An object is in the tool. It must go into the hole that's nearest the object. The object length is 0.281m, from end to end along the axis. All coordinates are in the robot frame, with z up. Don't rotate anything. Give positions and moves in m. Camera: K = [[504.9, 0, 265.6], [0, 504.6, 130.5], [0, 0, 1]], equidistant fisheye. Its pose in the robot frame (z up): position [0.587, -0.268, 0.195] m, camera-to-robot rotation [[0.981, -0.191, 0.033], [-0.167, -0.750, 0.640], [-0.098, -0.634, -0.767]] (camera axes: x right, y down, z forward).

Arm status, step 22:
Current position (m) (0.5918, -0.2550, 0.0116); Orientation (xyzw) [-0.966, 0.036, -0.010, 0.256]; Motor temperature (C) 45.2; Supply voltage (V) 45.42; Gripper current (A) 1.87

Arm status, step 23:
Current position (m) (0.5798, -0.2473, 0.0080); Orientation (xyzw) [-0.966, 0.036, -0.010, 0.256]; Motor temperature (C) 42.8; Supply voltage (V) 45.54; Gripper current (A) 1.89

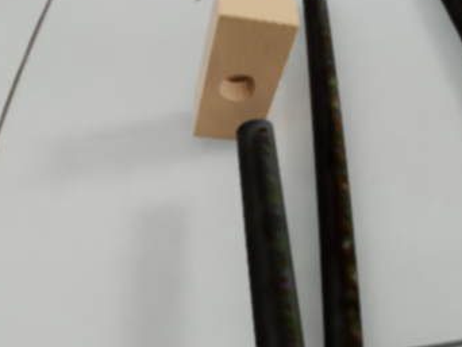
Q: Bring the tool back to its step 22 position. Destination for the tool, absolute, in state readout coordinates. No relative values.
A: (0.5918, -0.2550, 0.0116)
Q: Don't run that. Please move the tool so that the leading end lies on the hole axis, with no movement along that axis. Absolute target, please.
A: (0.5728, -0.2466, 0.0106)
